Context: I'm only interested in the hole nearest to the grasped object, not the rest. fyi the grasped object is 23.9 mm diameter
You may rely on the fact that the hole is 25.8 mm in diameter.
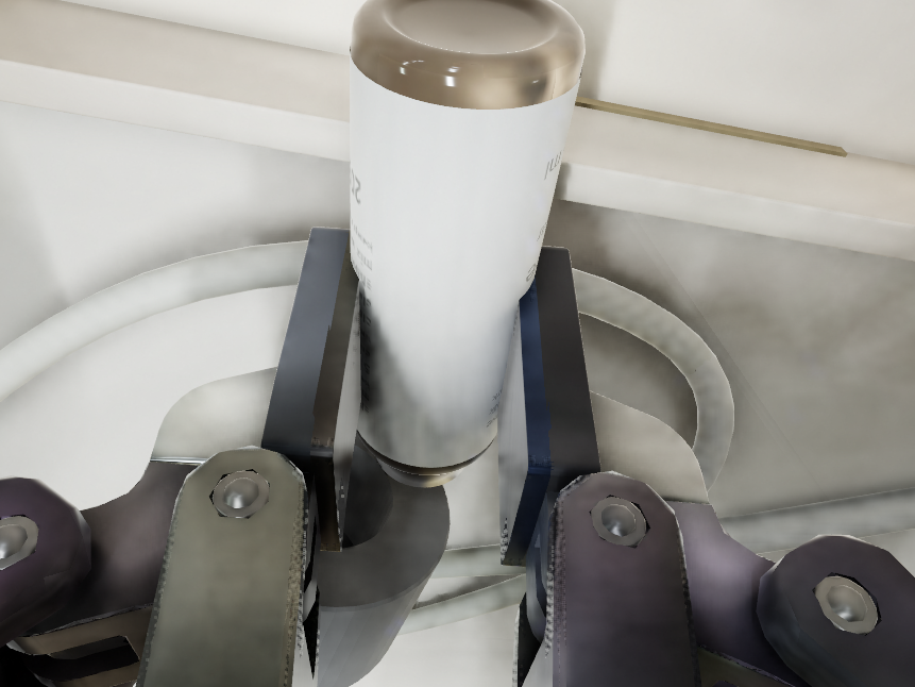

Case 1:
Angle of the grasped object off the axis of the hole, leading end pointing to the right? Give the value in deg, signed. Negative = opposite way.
+12
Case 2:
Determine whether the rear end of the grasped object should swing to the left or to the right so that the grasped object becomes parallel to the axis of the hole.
right
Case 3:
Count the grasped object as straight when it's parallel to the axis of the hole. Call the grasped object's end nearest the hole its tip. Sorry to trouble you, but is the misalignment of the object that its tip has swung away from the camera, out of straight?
Yes
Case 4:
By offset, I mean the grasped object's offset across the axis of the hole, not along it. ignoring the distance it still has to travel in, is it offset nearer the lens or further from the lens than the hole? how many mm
further from the lens, 6 mm
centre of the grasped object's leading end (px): (421, 448)
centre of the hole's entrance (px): (322, 486)
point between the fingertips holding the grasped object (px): (437, 293)
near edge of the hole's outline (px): (295, 541)
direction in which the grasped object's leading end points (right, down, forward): [-0.06, 0.67, 0.74]
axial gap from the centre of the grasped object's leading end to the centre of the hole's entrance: 0.012 m
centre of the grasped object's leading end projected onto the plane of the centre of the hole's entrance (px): (400, 492)
